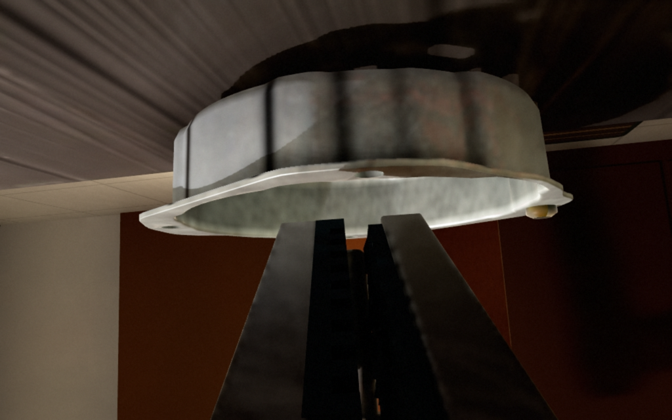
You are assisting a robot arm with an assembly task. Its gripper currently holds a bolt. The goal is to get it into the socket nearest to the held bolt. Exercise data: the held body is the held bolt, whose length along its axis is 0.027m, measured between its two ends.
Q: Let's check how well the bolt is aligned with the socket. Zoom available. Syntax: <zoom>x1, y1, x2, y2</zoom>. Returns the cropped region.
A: <zoom>170, 50, 540, 420</zoom>
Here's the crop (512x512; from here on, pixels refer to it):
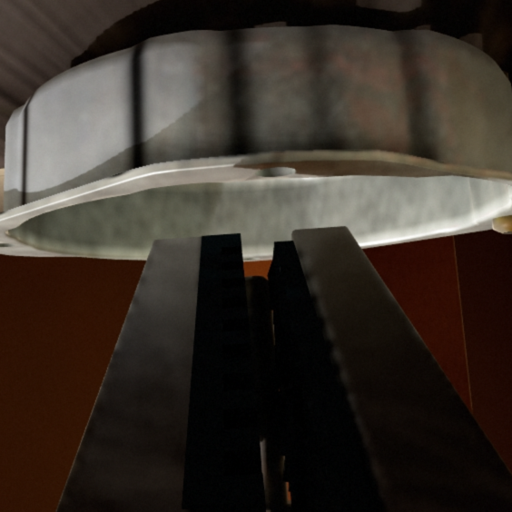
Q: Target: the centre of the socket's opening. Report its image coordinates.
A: (275, 172)
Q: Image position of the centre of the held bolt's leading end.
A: (251, 278)
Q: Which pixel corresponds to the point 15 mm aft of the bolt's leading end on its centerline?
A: (261, 411)
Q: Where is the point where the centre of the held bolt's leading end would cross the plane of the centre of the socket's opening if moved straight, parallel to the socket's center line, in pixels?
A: (246, 180)
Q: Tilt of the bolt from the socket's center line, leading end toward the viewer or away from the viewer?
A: Away
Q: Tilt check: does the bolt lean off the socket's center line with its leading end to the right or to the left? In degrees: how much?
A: 1 deg left
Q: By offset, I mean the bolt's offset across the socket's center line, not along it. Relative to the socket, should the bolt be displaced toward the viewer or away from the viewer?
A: Toward the viewer
